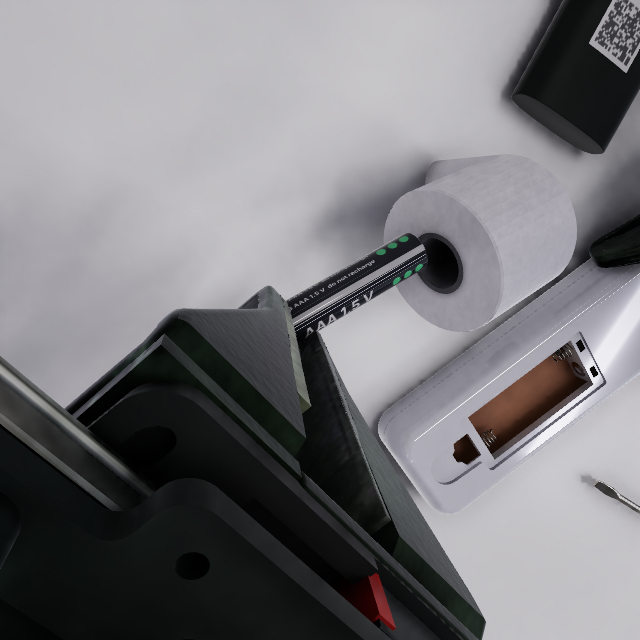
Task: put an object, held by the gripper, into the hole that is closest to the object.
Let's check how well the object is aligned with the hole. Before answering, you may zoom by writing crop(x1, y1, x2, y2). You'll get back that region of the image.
crop(270, 110, 510, 350)
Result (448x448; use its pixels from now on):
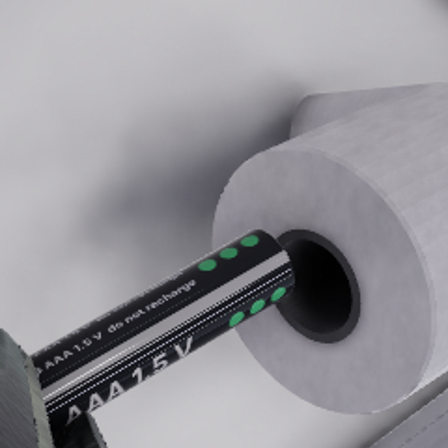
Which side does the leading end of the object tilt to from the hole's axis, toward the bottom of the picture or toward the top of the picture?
up
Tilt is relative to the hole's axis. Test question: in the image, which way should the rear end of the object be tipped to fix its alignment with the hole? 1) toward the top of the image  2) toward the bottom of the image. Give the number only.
1
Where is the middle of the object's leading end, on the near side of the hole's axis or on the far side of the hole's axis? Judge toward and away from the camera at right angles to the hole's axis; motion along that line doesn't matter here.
near side
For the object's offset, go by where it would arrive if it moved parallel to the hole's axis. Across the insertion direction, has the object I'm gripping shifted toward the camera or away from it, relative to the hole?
It has shifted toward the camera.
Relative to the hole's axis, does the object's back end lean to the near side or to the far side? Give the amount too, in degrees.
15° to the far side
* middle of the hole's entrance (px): (311, 287)
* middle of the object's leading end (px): (273, 260)
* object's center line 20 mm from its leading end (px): (153, 329)
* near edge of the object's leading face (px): (289, 251)
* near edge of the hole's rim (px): (344, 270)
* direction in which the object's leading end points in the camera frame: [0.83, -0.49, 0.26]
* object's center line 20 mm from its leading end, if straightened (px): (166, 315)
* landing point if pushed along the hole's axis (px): (301, 246)
